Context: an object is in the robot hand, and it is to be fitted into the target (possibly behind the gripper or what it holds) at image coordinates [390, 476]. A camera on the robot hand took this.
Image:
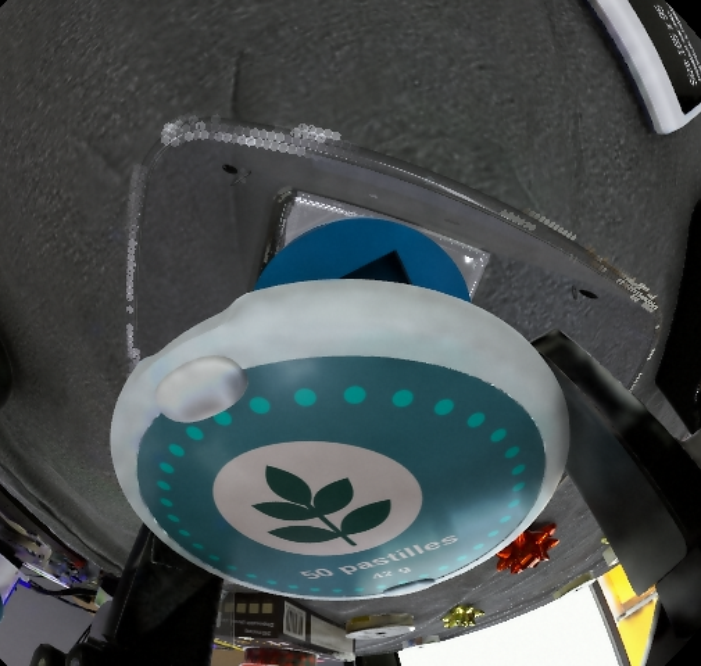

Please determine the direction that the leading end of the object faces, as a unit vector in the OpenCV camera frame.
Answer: [-0.01, -0.43, 0.90]

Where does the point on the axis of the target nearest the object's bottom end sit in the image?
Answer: (396, 511)

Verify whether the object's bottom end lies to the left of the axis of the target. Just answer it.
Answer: yes

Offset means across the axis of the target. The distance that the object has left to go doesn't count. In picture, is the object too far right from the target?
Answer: No

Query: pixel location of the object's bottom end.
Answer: (342, 509)

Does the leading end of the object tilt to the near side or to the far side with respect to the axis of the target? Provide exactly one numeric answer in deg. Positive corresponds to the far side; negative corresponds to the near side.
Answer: 0

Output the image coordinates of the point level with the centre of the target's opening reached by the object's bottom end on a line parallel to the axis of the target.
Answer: (341, 474)

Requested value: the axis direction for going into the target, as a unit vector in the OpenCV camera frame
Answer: [-0.01, -0.44, 0.90]

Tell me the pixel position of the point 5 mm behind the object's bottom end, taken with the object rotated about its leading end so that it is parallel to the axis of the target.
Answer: (342, 534)

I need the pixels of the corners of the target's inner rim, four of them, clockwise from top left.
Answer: (155, 130), (664, 321), (464, 569), (164, 533)

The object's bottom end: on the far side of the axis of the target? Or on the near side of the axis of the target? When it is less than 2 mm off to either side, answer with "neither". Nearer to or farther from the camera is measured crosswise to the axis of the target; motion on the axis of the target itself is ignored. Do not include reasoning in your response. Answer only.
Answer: near side

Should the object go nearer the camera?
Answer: No

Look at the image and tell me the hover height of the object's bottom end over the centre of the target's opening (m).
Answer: 0.0080 m
